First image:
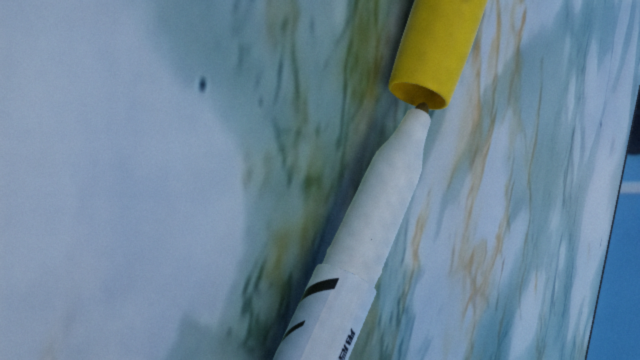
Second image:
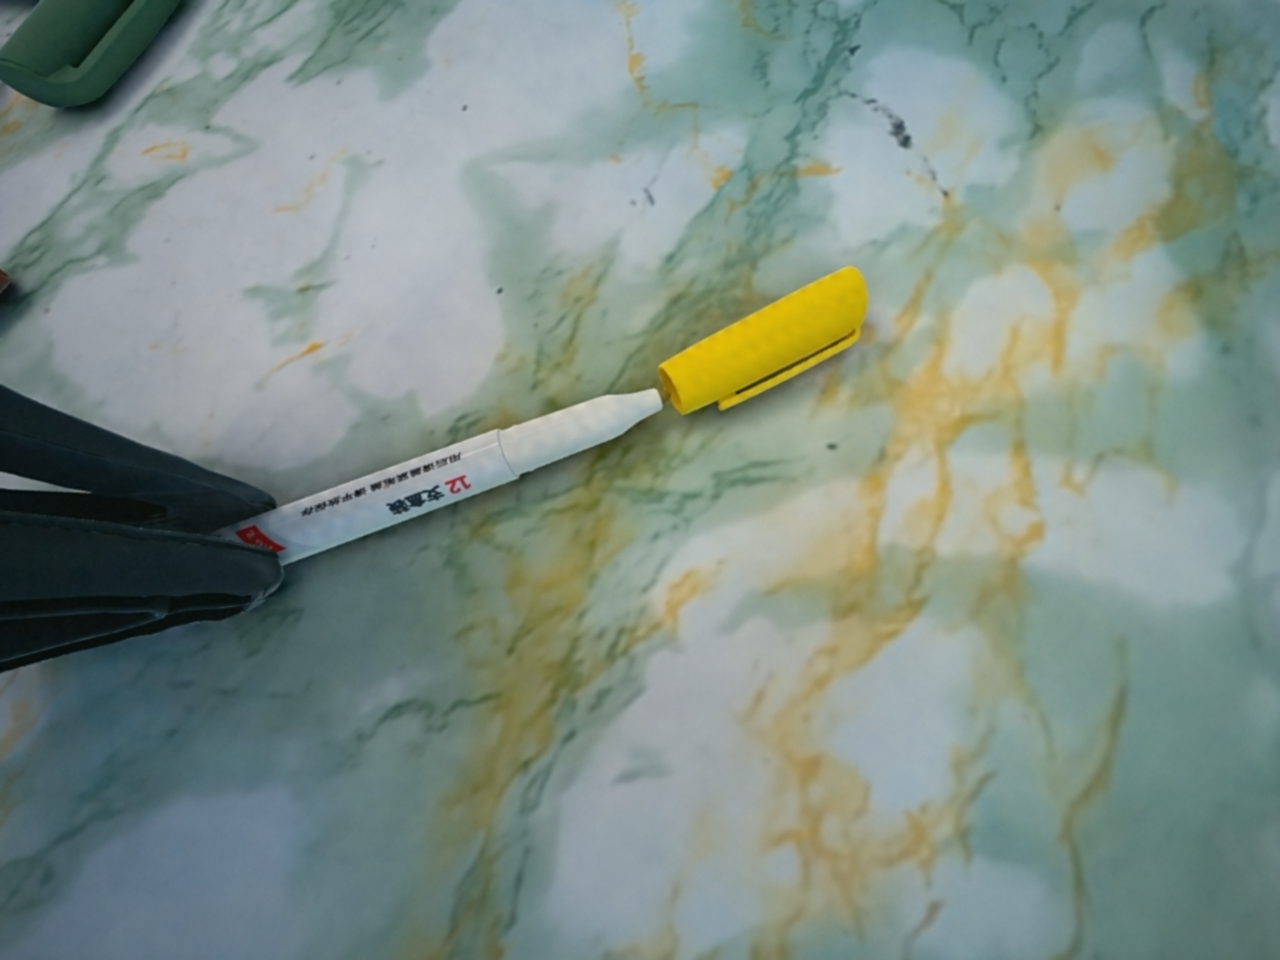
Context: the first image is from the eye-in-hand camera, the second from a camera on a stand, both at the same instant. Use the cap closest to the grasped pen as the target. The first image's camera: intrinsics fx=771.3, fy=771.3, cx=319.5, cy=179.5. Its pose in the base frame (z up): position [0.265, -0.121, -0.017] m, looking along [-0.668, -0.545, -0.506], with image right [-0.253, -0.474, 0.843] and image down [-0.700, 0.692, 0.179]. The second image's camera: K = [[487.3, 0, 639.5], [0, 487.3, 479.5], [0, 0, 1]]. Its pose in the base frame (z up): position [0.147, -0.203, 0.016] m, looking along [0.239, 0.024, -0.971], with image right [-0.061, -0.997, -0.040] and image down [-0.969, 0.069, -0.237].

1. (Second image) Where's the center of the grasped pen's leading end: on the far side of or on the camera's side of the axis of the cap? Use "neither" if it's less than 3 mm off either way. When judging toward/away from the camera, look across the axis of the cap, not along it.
neither
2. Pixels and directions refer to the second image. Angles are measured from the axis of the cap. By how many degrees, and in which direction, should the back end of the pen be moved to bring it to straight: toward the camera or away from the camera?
4°, toward the camera
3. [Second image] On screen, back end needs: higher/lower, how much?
Lower, 7°
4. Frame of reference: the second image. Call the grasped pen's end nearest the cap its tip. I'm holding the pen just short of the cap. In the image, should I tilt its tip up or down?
Up
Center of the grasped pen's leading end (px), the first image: (425, 103)
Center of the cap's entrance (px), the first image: (417, 96)
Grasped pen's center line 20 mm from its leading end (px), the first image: (378, 207)
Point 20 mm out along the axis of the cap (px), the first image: (379, 207)
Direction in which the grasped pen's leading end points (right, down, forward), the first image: [0.41, -0.85, 0.32]
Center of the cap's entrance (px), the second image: (670, 390)
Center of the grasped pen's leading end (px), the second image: (670, 394)
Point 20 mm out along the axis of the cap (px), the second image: (578, 437)
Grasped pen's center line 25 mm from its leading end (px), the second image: (547, 439)
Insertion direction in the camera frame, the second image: [0.88, -0.46, 0.07]
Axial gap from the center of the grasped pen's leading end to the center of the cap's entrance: 0.6 mm
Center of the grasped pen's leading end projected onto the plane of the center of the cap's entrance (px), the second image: (673, 392)
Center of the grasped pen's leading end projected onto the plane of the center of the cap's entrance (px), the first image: (426, 99)
